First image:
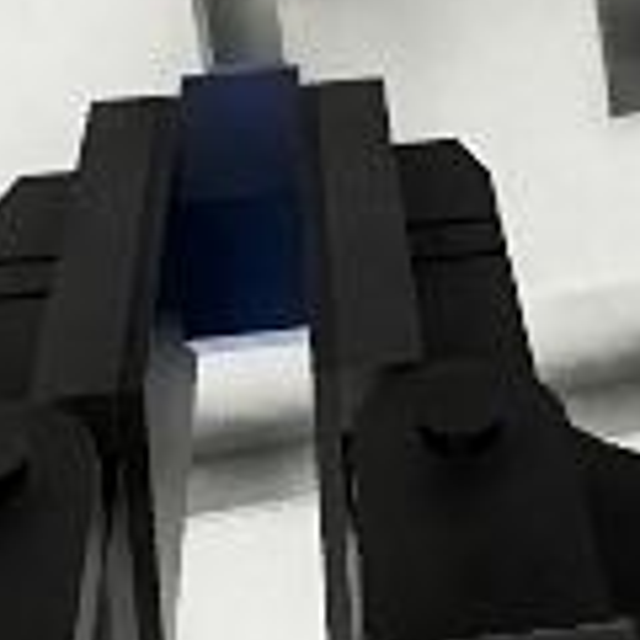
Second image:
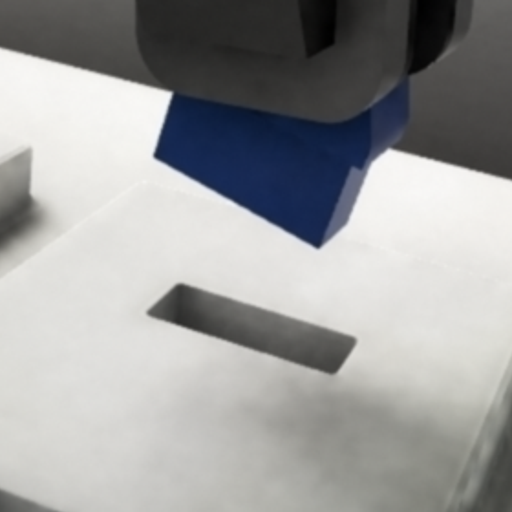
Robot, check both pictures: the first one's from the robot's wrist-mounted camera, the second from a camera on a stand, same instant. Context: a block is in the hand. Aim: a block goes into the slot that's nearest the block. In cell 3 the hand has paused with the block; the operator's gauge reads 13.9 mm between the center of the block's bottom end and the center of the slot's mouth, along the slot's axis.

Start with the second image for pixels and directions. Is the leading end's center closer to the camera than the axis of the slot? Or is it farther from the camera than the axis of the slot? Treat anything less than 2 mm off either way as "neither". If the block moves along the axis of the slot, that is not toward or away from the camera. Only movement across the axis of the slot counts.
neither
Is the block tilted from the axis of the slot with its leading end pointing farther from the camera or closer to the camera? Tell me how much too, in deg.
5° farther
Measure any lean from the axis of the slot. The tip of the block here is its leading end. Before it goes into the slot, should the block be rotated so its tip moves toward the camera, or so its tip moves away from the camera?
It should be rotated so its tip moves toward the camera.
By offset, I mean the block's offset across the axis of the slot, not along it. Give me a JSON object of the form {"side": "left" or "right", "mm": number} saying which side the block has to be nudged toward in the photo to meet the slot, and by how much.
{"side": "right", "mm": 2}
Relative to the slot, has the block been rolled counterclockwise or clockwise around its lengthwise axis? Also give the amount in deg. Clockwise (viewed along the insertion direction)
4° clockwise
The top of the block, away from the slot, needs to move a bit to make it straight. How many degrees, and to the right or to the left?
11° to the left
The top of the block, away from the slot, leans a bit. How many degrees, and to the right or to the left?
11° to the right
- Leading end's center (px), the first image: [252, 173]
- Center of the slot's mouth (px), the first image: [247, 83]
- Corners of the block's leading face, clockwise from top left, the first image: [206, 67], [283, 60], [298, 280], [220, 288]
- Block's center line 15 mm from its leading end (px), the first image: [247, 222]
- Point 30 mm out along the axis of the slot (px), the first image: [239, 247]
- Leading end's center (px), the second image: [249, 190]
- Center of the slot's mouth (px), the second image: [252, 325]
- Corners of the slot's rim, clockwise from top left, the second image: [144, 313], [179, 281], [360, 337], [335, 374]
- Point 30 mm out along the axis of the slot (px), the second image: [293, 29]
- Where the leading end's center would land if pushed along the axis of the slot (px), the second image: [232, 321]
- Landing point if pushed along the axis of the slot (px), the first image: [255, 103]
